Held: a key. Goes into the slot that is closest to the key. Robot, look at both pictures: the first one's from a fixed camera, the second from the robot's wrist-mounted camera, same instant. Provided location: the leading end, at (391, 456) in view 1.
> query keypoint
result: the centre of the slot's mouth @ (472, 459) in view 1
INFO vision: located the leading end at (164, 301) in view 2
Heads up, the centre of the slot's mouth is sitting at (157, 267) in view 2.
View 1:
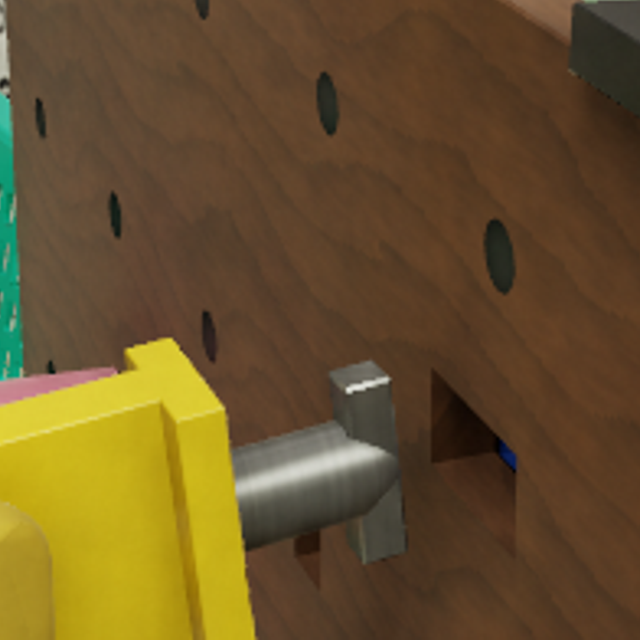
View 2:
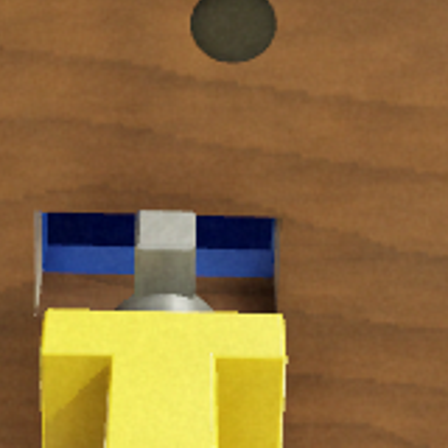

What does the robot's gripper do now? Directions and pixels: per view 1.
Swing the key's back end 5° up in the image and 3° toward the camera, pivoting on its leading end. Move the key 1.5 mm down in the image and 1.6 mm away from the camera. Then guide it straight in.
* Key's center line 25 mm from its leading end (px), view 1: (89, 544)
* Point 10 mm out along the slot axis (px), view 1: (358, 482)
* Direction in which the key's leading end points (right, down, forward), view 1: [0.89, -0.20, 0.40]
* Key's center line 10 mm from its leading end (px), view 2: (162, 404)
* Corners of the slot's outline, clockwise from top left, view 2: (35, 212), (280, 218), (275, 320), (37, 314)
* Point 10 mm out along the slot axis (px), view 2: (154, 349)
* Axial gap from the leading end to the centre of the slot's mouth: 7.4 mm
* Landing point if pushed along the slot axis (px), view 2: (166, 243)
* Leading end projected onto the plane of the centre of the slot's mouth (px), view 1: (475, 439)
